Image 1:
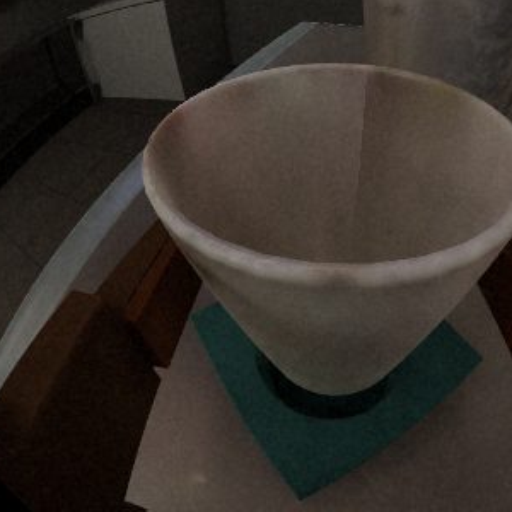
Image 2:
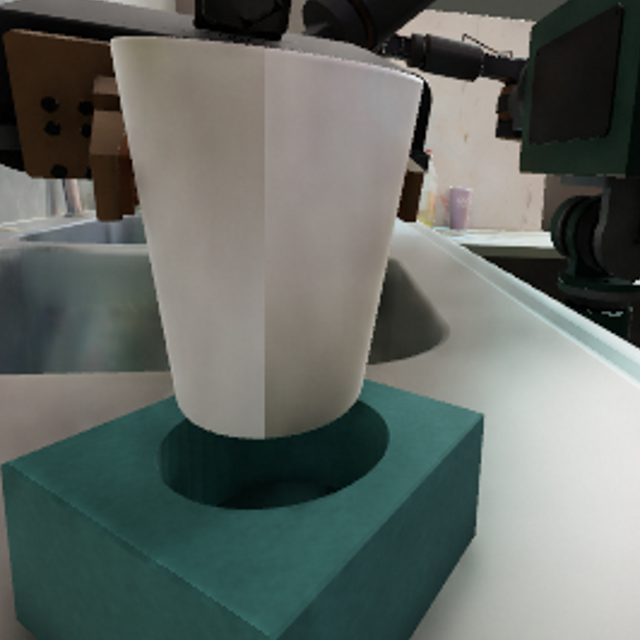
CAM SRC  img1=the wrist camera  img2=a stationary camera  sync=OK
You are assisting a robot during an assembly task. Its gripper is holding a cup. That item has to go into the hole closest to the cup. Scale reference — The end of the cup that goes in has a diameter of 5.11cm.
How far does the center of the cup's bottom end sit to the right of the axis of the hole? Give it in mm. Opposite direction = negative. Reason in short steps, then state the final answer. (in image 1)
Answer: Bottom at (334, 333), hole at (330, 345)
Gap along the axis ≈ 14.1 mm
Pushed straight in, it lands at (334, 344)
Its miss has a component of 4.2 px right
Scale that way ≈ 2.72 px/mm
Offset = 4.2 / 2.72 = 1.5 mm
Final answer: 1.5

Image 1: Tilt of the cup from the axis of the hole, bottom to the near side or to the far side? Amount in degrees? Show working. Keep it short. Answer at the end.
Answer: Bottom at (334, 333)
50 mm back along its center line: (338, 230)
If it were straight, that would be at (338, 251)
The difference has a component of 21.8 px to the far side
At about 4.05 px/mm, that's 21.8 / 4.05 = 5.4 mm
Its upper end leans asin(5.4 / 50) = 6° that way, so its bottom points to the near side
Final answer: Near side, 6°
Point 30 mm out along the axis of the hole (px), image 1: (330, 316)
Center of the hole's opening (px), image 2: (280, 435)
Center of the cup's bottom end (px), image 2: (274, 385)
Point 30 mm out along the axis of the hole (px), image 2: (280, 324)
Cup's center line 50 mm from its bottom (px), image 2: (277, 187)
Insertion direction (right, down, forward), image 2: [-0.05, 0.98, 0.17]
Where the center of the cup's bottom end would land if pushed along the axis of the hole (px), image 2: (274, 437)

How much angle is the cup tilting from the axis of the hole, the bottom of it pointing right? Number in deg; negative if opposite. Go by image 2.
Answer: -1

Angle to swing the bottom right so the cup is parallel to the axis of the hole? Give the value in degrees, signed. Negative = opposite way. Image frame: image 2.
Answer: 1
